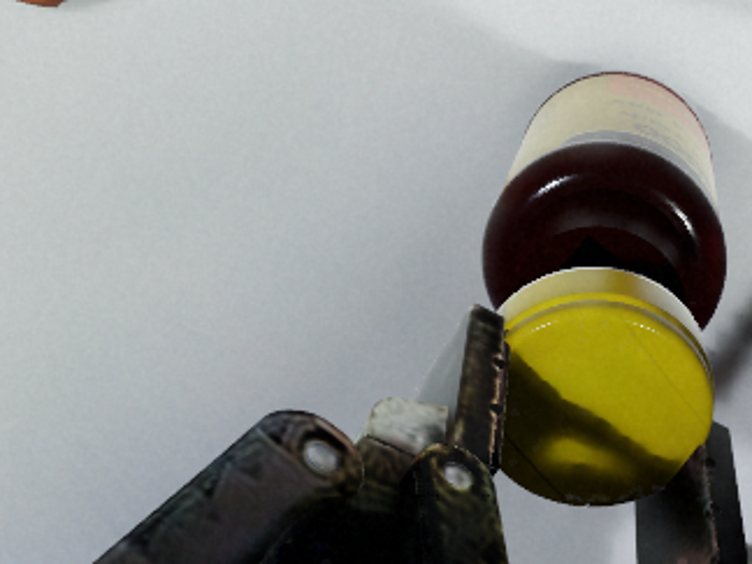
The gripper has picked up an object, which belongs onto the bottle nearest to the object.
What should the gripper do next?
Tilt the object's tail end 5° left and 7° towards the camera, pivoting on its leading end. Shift the object 5.5 mm towards the camera. Then slide it straight on.
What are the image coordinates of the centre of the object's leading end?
(593, 368)
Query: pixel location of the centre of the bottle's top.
(598, 312)
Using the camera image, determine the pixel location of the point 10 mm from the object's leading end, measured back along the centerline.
(594, 400)
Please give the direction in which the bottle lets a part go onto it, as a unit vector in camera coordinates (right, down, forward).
[0.00, -0.45, 0.89]
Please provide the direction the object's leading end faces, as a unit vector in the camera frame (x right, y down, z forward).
[-0.06, -0.56, 0.83]
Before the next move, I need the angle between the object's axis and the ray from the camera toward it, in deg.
32
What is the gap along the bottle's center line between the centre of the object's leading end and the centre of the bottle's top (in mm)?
12.9
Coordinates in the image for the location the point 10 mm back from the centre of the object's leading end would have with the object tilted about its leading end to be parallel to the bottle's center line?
(590, 393)
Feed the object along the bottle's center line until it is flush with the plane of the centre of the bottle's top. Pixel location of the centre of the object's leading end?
(597, 339)
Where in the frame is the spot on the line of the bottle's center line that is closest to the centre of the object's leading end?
(594, 340)
